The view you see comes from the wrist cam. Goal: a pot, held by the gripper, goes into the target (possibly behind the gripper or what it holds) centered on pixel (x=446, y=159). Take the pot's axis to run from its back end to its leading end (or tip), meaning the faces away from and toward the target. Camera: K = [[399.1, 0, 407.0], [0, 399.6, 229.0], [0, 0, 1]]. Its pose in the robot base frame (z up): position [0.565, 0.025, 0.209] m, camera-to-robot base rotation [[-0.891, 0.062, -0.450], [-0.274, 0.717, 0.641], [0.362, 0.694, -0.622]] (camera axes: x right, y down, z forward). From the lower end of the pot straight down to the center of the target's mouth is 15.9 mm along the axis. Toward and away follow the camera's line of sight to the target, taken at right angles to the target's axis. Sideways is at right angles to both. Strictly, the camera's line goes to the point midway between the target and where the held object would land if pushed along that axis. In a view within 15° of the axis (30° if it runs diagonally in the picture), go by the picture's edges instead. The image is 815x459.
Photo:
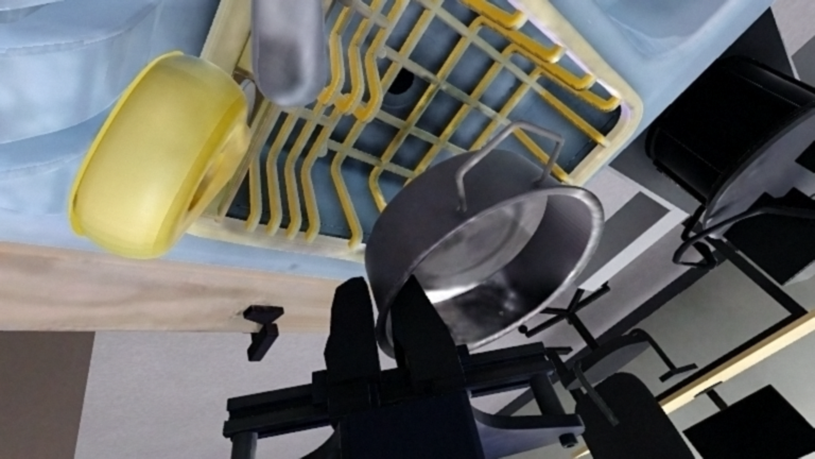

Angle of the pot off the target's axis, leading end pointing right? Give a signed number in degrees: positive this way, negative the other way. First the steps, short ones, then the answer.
Leading end at (453, 227)
30 mm back along its center line: (490, 279)
If it were straight, that would be at (486, 280)
The difference has a component of 3.4 px right
At about 2.58 px/mm, that's 3.4 / 2.58 = 1.3 mm
Its back end leans asin(1.3 / 30) = 2° that way, so its leading end points left
=> -2
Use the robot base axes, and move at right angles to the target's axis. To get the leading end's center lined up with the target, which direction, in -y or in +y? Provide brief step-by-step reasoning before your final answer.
Move right ≈ 13.7 mm, along [-0.71, -0.71, 0.00]
Move away from the camera ≈ -21.1 mm, along [-0.71, 0.71, 0.00]
y: 13.7 × -0.71 + -21.1 × 0.71 = -24.7 mm
=> -y
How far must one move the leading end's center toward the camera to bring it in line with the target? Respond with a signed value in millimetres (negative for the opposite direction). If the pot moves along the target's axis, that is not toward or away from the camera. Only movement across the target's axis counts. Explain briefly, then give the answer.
Leading end at (453, 227), target at (446, 159)
Gap along the axis ≈ 15.9 mm
Pushed straight in, it lands at (438, 203)
Its miss has a component of 32.0 px away from the camera
Scale that way ≈ 1.52 px/mm
Offset = 32.0 / 1.52 = 21.1 mm
=> 21.1
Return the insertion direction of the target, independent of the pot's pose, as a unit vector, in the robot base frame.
[0.00, 0.00, -1.00]
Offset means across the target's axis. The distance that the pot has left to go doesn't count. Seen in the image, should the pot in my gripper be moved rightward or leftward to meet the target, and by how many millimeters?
Rightward, 13.7 mm
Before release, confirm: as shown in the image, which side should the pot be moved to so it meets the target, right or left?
Right
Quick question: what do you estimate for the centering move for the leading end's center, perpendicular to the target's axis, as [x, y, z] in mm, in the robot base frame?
[5.3, -24.6, 0.0]
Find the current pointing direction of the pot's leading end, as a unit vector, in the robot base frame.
[0.04, 0.02, -1.00]
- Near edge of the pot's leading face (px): (413, 174)
